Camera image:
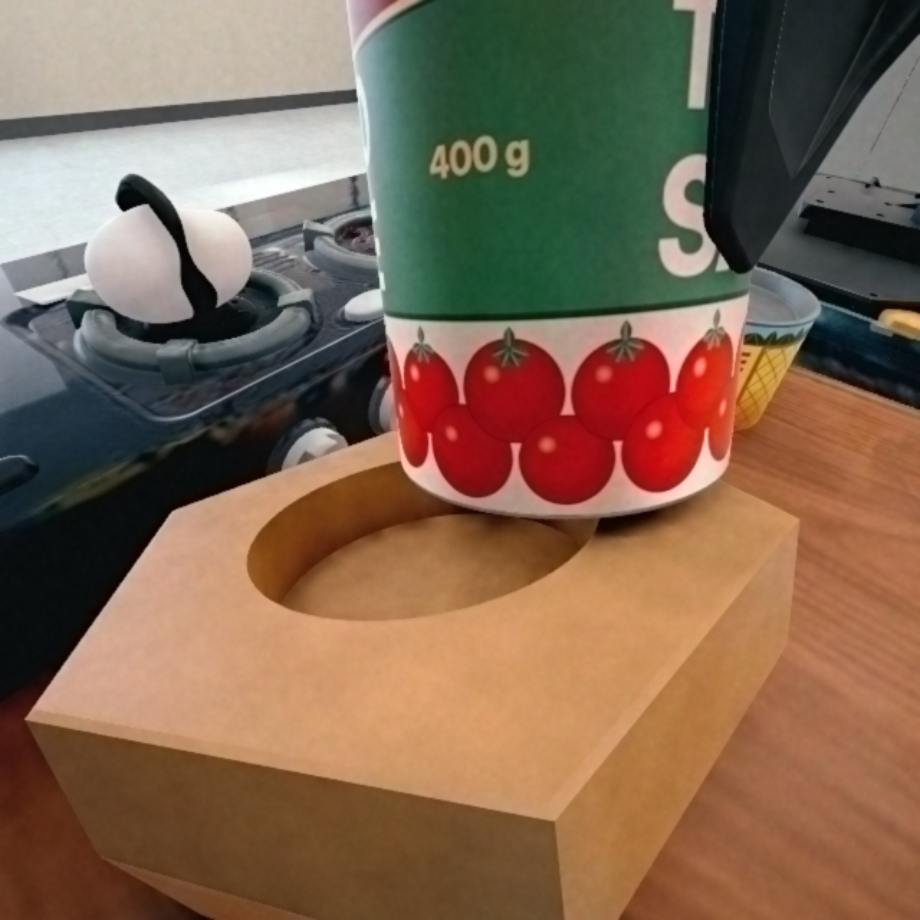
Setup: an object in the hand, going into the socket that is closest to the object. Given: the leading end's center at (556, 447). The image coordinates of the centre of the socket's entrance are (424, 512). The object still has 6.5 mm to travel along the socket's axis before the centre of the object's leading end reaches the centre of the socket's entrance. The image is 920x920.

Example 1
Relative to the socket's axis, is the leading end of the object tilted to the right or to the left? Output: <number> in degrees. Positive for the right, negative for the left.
-4
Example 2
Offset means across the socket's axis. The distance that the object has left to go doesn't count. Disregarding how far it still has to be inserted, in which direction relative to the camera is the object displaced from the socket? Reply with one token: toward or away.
away
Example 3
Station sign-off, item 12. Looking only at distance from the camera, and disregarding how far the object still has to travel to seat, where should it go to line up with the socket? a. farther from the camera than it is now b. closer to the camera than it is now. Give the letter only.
b
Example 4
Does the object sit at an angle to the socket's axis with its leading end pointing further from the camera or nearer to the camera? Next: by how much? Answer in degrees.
Further, 1°
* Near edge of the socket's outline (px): (405, 619)
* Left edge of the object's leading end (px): (402, 457)
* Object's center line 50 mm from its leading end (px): (554, 178)
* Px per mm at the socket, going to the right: 5.0
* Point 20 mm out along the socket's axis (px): (407, 415)
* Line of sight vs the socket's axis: 65°
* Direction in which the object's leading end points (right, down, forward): [0.07, 0.93, 0.36]
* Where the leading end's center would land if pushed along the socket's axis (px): (558, 476)
